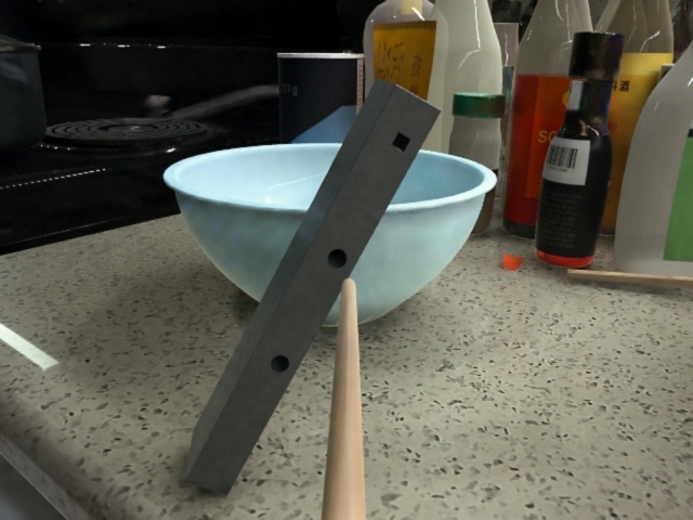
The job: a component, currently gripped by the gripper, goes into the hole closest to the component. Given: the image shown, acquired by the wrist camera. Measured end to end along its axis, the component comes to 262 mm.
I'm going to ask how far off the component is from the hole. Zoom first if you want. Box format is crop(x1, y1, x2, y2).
crop(280, 210, 420, 350)
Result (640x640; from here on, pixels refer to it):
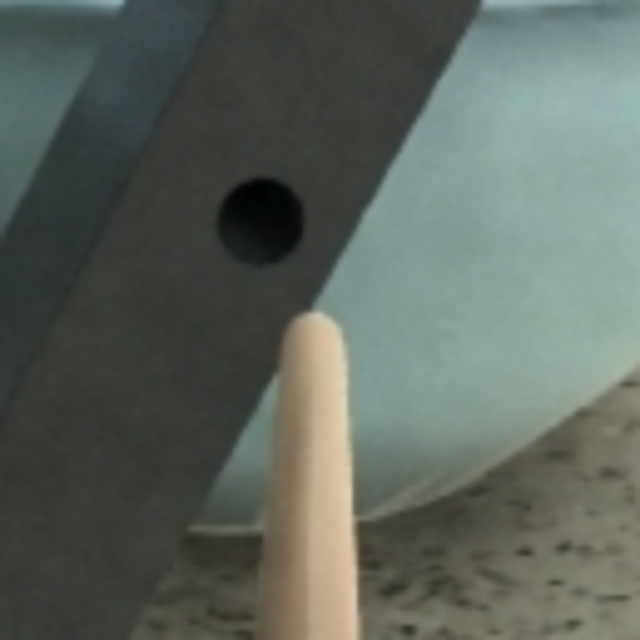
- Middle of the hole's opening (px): [261, 222]
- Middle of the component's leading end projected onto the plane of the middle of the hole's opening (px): [262, 201]
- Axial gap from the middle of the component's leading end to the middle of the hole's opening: 24 mm
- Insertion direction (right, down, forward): [-0.14, -0.34, 0.93]
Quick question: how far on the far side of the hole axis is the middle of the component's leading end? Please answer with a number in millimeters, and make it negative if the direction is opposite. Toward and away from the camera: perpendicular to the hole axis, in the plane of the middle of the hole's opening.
-1
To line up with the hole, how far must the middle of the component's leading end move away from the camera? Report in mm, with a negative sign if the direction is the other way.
+1
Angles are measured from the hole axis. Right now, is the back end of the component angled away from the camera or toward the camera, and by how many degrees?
Toward the camera, 3 degrees
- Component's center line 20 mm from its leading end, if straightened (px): [368, 473]
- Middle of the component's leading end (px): [313, 331]
